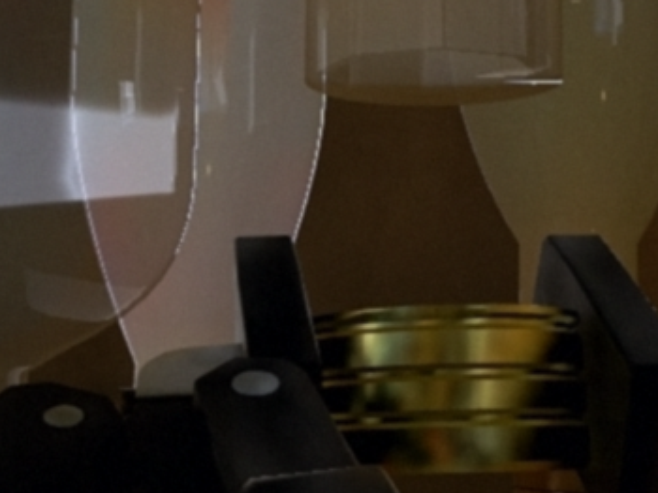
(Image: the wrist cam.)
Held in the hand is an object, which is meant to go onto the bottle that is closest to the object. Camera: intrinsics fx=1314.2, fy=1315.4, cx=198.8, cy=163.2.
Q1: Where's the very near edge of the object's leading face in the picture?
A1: (431, 303)

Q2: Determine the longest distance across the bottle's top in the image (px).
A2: 258

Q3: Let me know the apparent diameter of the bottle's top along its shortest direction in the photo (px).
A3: 52

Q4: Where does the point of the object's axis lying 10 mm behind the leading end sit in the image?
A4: (437, 404)

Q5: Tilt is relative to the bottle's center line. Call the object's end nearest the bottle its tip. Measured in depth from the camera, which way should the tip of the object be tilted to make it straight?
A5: Toward the camera

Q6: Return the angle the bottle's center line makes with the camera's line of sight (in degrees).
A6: 78

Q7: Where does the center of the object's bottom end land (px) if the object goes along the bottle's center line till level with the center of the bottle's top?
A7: (433, 74)

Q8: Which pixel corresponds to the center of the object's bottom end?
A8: (432, 319)

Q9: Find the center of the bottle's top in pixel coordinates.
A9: (431, 82)

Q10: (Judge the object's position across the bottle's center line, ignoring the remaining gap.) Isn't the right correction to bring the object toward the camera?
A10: No

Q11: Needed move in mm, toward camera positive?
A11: -5 mm

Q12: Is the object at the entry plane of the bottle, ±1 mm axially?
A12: No

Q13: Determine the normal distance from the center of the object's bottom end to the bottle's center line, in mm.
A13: 5
